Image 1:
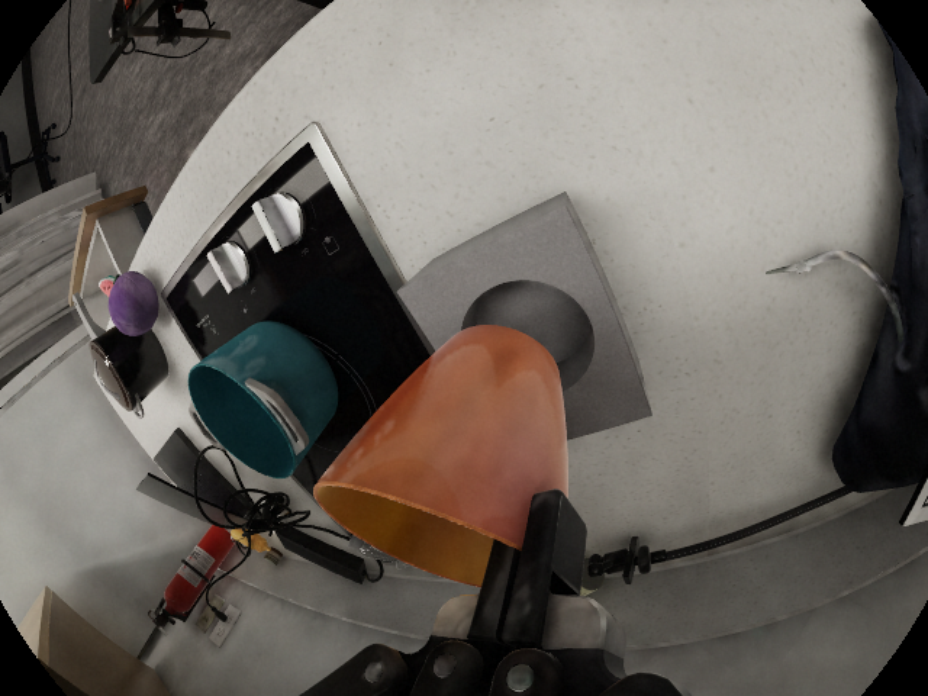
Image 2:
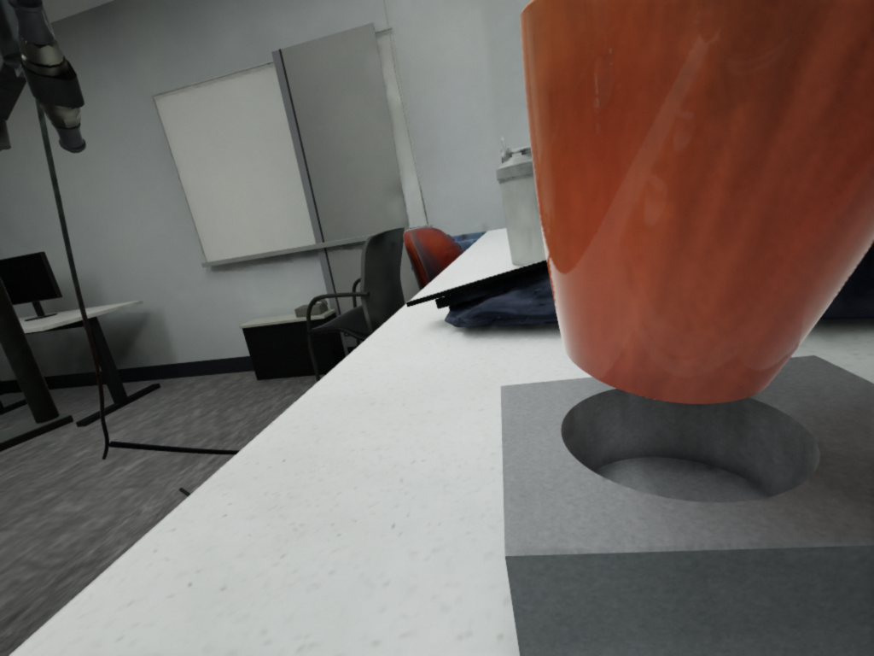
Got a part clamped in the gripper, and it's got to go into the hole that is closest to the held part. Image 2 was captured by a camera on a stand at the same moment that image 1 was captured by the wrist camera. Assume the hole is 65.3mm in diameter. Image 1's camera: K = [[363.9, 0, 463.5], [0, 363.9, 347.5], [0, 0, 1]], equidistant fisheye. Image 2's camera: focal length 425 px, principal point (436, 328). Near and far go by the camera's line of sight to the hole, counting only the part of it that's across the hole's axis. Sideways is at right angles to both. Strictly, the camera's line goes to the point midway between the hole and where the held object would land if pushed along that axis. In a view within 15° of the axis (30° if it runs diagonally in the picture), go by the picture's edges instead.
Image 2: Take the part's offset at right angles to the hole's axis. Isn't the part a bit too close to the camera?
Yes
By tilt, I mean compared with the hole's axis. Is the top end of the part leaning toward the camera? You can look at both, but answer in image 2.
Yes
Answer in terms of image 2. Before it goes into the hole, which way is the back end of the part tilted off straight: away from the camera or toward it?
The back end is tilted 6.7° toward the camera.
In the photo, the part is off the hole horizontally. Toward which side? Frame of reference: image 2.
The left side
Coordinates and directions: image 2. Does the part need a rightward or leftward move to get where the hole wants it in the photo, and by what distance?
Rightward, 3.5 mm
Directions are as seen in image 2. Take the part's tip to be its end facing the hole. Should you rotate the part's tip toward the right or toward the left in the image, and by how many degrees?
Toward the right, 10.3°
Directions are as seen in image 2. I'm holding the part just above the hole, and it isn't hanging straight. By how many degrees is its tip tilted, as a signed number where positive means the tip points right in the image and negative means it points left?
-10.3°
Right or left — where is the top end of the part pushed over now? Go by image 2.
It is pushed over to the right.
